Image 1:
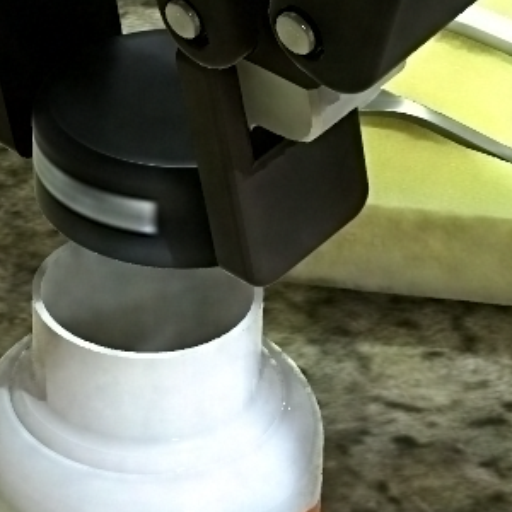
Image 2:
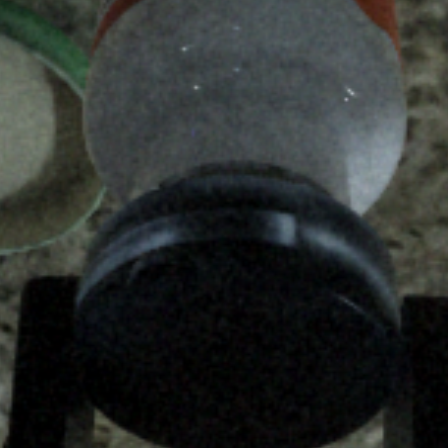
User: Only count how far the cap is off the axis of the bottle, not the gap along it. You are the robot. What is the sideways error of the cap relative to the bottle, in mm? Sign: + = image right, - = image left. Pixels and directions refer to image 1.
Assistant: +4.7 mm
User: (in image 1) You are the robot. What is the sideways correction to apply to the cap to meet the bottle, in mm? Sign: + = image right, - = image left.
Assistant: -4.7 mm
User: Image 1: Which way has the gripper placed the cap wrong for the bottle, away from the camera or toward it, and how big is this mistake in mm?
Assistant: Away from the camera, 4.6 mm.
